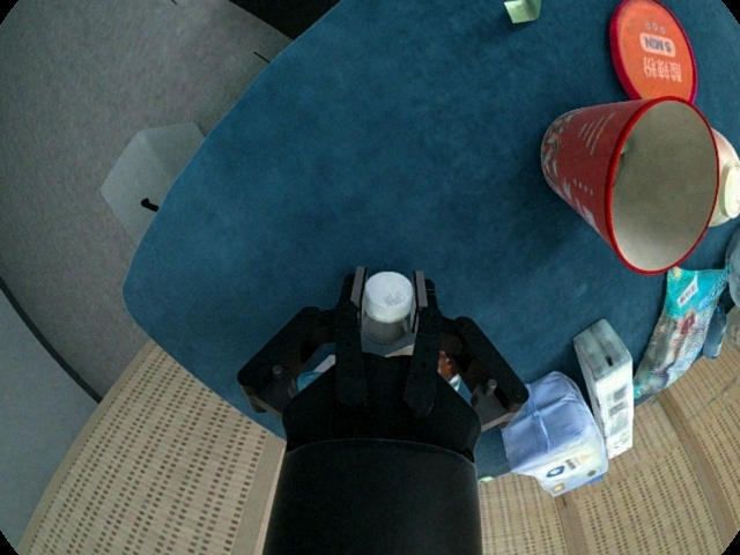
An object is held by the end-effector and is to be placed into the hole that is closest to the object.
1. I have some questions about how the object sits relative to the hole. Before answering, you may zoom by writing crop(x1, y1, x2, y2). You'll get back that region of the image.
crop(340, 280, 460, 400)
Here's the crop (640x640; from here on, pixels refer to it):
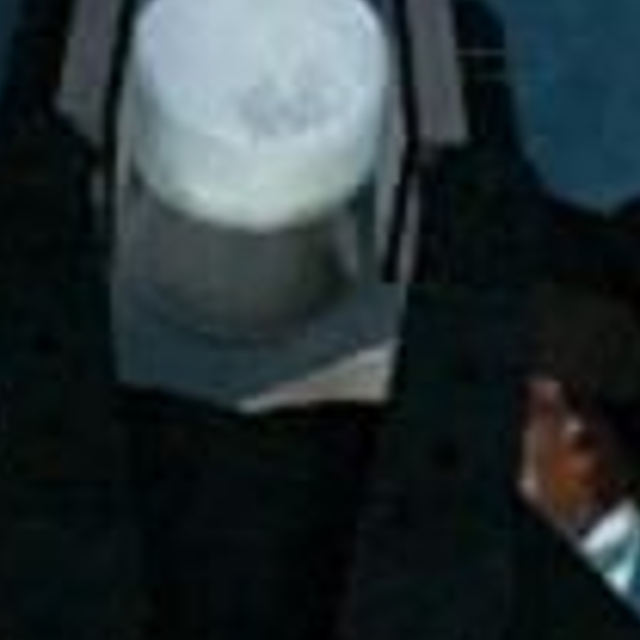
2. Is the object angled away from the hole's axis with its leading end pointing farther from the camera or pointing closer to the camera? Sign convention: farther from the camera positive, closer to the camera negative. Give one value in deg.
3.3
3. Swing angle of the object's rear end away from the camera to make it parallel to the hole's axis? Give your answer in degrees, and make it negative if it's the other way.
3.3
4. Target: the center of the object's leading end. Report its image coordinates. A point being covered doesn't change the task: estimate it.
(253, 132)
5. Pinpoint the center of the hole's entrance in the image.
(241, 241)
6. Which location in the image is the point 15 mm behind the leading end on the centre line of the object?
(260, 50)
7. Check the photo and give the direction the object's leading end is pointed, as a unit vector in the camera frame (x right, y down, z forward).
[-0.01, 0.70, 0.71]
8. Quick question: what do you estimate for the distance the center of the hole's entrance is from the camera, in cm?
22.0 cm
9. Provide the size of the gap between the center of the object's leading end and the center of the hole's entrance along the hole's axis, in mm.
21.9 mm
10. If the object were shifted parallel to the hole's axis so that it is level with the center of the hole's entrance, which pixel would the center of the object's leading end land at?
(241, 242)
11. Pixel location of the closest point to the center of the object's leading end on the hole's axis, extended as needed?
(253, 130)
